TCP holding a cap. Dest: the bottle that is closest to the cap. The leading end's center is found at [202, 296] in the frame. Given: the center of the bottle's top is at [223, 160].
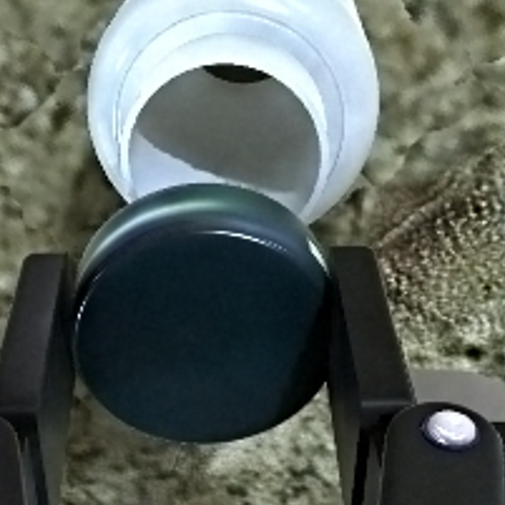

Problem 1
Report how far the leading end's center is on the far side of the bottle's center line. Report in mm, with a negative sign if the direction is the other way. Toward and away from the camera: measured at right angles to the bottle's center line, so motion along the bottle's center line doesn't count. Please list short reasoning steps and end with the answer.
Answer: Leading end at [202, 296], bottle at [223, 160]
Gap along the axis ≈ 5.1 mm
Pushed straight on, it lands at [204, 281]
Its miss has a component of 123.0 px away from the camera
Scale that way ≈ 5.85 px/mm
Offset = 123.0 / 5.85 = 21.0 mm
=> 21.0
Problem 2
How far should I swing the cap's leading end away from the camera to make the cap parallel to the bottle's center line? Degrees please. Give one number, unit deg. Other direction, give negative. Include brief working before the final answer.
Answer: Leading end at [202, 296]
10 mm back along its center line: [204, 333]
If it were straight, that would be at [197, 328]
The difference has a component of 3.7 px away from the camera
At about 5.78 px/mm, that's 3.7 / 5.78 = 0.6 mm
Its back end leans asin(0.6 / 10) = 3° that way, so its leading end points toward the camera
=> 3
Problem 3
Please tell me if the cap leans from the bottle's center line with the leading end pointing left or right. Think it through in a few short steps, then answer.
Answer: Leading end at [202, 296]
10 mm back along its center line: [204, 333]
If it were straight, that would be at [197, 328]
The difference has a component of 7.7 px right
At about 6.72 px/mm, that's 7.7 / 6.72 = 1.1 mm
Its back end leans asin(1.1 / 10) = 6° that way, so its leading end points left
=> left
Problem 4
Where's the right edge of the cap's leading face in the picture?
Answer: [327, 307]
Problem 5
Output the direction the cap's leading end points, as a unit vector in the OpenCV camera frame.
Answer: [-0.01, -0.56, 0.83]
